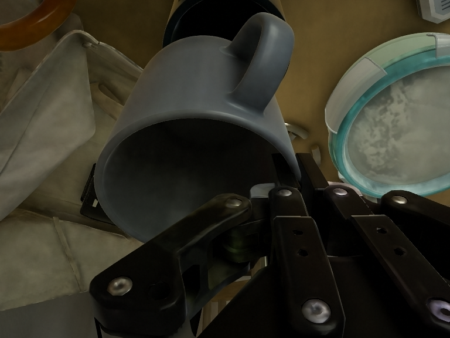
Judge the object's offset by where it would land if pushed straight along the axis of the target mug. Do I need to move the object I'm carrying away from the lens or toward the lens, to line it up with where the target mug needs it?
I need to move it away from the lens.

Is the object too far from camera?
No

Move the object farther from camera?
Yes

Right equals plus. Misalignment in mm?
-12.7 mm

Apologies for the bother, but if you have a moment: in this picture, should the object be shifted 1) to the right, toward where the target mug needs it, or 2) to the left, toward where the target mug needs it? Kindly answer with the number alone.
1

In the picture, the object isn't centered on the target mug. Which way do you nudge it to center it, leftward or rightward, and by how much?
Rightward, 12.7 mm
